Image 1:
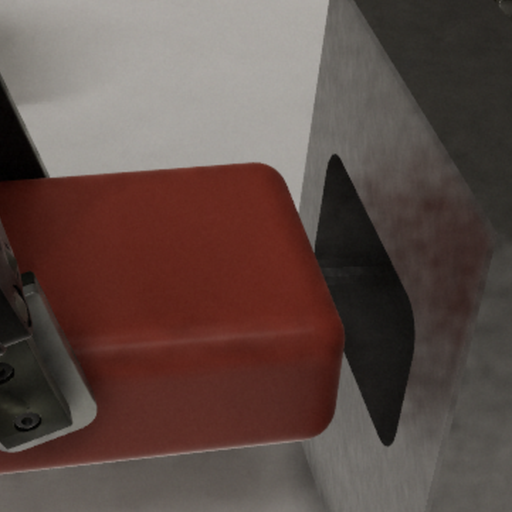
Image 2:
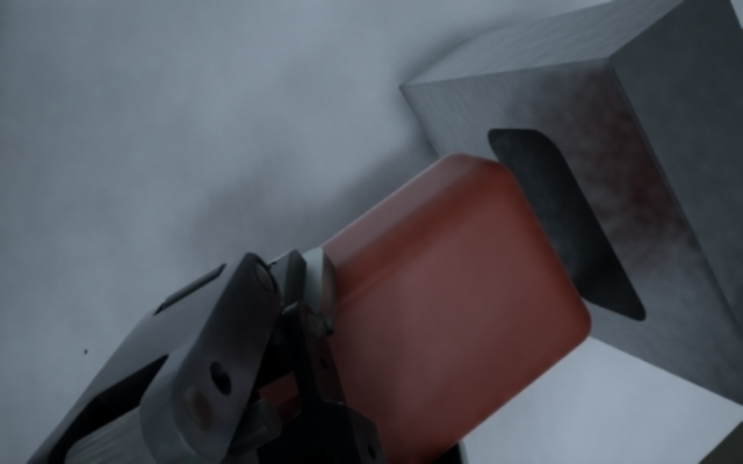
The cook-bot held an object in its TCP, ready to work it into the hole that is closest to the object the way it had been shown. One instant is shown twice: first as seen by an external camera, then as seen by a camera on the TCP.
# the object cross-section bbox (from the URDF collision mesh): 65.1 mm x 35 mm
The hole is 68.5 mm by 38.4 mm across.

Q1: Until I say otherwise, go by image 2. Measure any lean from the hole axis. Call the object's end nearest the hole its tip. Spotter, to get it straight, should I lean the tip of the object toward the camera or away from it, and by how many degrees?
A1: Away from the camera, 3°

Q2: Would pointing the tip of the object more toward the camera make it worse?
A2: Yes

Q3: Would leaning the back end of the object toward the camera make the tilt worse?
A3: No

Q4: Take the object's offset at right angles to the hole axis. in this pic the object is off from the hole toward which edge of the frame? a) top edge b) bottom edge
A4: a

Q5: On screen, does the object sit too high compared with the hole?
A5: Yes
